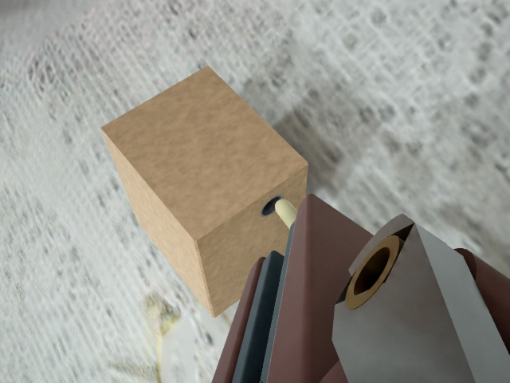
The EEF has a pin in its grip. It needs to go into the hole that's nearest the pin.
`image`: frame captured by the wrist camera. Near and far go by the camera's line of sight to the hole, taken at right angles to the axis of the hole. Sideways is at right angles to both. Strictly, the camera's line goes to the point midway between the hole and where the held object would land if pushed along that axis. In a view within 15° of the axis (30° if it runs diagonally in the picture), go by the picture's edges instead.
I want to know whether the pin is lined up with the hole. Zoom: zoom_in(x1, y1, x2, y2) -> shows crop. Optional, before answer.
zoom_in(210, 150, 310, 250)
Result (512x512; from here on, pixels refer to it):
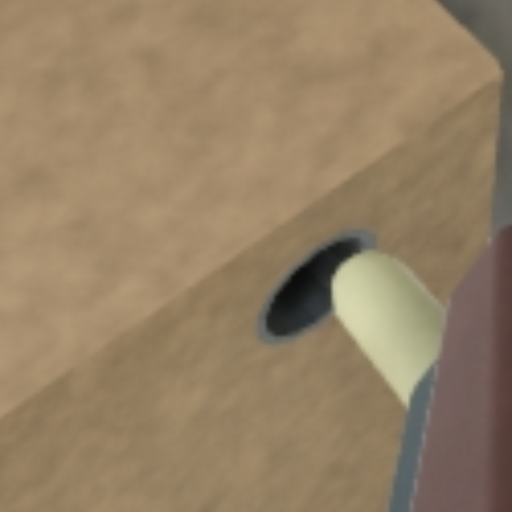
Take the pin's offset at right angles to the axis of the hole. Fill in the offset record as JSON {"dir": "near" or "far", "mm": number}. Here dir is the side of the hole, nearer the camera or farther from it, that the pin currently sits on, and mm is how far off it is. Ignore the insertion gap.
{"dir": "near", "mm": 7.1}
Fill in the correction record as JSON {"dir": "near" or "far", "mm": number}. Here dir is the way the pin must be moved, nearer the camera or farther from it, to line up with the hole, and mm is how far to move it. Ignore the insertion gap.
{"dir": "far", "mm": 7.1}
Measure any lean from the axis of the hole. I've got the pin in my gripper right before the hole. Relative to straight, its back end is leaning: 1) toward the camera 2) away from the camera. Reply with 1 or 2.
1
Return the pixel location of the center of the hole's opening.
(317, 287)
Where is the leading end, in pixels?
(355, 272)
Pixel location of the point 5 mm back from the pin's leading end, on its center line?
(423, 352)
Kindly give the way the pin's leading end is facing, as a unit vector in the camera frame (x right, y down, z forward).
[-0.53, -0.64, 0.55]
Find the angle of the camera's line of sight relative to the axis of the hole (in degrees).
66°
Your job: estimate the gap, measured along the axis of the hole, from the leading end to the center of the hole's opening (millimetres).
3.8 mm
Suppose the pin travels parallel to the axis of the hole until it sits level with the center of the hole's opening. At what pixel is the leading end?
(297, 212)
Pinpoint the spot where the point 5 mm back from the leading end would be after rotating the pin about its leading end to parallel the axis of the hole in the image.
(432, 353)
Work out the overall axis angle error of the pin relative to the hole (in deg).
8°
